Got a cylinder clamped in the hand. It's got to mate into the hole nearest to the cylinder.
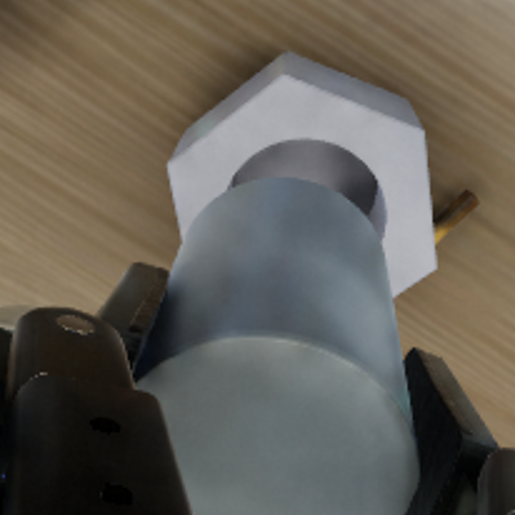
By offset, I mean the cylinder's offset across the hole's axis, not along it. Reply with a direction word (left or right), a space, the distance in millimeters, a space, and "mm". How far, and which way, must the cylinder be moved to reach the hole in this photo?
right 5 mm
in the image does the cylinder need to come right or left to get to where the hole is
right
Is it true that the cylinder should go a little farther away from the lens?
Yes
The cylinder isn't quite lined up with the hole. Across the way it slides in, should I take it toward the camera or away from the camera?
away
